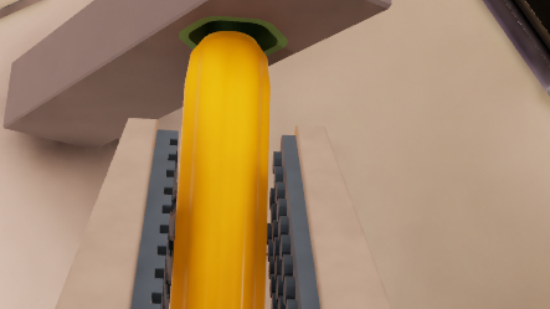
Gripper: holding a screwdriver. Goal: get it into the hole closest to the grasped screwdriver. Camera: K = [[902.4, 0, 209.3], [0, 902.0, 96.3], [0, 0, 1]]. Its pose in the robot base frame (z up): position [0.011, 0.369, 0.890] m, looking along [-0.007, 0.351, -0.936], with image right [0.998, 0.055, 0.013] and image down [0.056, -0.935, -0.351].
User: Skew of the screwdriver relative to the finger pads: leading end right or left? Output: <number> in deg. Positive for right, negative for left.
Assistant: 1

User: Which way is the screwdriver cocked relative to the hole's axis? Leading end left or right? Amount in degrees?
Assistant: 0 degrees

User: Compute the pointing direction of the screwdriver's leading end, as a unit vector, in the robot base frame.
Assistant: [0.00, 1.00, -0.07]

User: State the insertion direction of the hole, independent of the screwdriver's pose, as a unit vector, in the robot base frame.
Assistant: [0.00, 1.00, 0.00]

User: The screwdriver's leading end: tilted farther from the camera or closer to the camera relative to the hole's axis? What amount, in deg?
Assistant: farther, 4 degrees

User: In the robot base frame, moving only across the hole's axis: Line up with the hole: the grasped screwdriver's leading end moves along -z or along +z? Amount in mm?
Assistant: +z, 0.2 mm
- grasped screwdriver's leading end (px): (229, 41)
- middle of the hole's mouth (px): (233, 39)
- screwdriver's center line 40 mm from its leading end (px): (217, 286)
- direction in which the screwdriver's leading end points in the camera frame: [0.05, -0.91, 0.42]

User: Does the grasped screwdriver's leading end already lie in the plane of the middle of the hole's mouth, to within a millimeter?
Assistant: yes
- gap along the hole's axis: 0.4 mm
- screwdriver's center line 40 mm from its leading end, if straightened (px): (216, 290)
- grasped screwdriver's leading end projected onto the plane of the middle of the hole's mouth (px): (229, 39)
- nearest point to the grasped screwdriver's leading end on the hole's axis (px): (233, 41)
